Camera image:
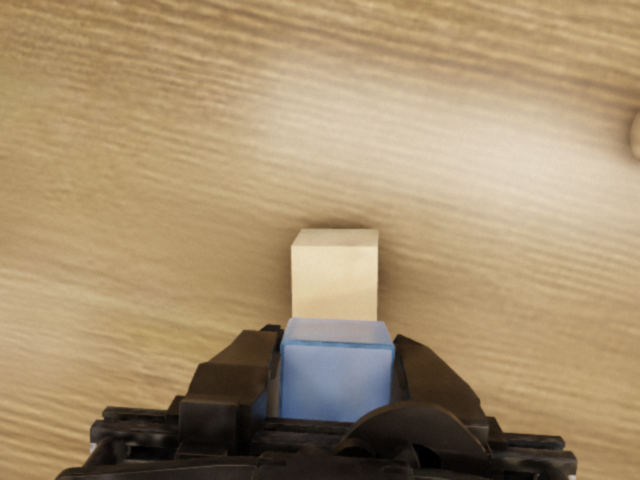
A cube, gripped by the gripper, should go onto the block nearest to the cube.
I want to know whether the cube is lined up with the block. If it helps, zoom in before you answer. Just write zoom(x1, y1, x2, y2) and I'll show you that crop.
zoom(190, 140, 530, 480)
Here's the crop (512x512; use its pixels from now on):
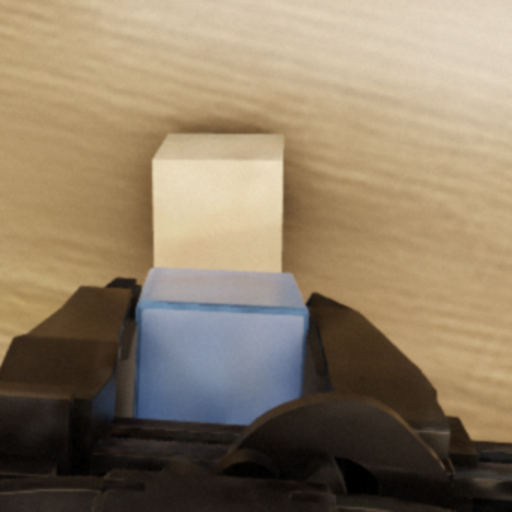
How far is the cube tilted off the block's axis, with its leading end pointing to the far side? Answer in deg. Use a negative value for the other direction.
10
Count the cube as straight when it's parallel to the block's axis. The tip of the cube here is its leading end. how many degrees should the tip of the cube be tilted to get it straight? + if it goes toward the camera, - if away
+10°
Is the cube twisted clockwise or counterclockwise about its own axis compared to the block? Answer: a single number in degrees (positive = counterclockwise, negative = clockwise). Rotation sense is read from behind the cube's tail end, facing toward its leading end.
-2
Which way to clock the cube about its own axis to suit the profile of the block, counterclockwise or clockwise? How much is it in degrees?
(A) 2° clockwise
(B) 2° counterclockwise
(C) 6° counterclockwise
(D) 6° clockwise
B
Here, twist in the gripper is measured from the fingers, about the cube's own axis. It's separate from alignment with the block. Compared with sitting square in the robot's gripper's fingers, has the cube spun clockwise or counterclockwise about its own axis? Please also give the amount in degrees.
Counterclockwise, 1°
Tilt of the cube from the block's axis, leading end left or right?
Left
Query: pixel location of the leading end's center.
[217, 342]
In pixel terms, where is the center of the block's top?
[217, 288]
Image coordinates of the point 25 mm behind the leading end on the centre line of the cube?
[218, 382]
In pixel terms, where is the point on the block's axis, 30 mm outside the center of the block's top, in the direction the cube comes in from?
[206, 345]
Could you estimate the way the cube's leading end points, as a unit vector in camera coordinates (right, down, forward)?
[0.02, -0.07, 1.00]
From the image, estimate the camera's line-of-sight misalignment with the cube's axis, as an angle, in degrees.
16°
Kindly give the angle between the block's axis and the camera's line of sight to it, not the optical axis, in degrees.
22°
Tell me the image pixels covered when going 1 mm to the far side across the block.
4.0
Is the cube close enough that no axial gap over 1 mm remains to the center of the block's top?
No
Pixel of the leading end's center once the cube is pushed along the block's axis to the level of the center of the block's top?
[225, 291]
